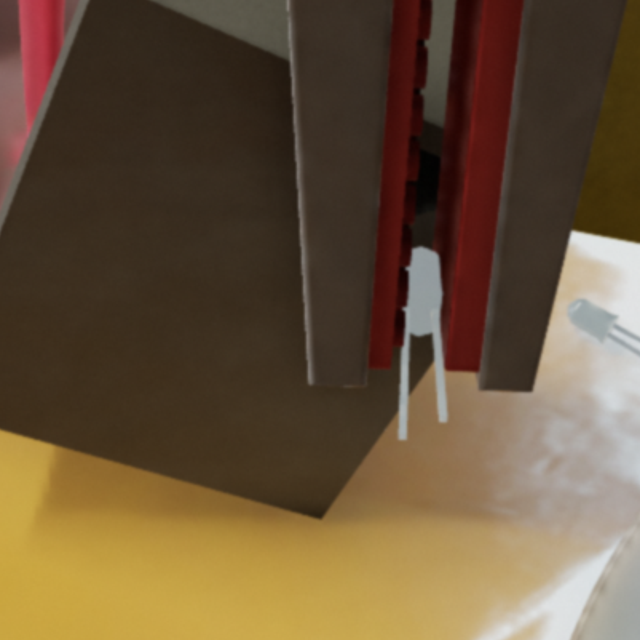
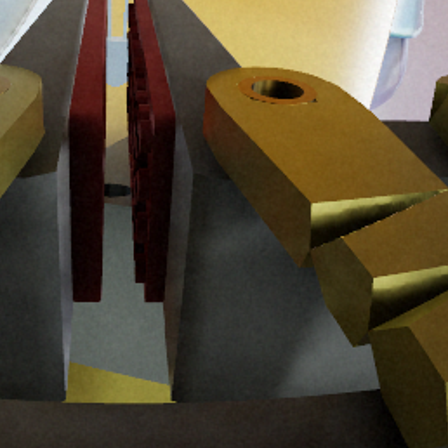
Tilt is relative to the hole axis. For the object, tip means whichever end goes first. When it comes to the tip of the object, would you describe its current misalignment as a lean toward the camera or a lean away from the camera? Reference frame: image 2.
Away

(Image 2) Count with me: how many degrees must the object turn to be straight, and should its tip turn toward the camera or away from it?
5 degrees, toward the camera.

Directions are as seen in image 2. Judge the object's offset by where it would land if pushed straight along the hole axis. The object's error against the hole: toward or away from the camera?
Toward

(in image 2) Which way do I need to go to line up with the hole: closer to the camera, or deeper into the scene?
Deeper into the scene.

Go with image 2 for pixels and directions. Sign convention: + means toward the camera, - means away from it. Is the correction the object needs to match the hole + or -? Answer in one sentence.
The correction is -.
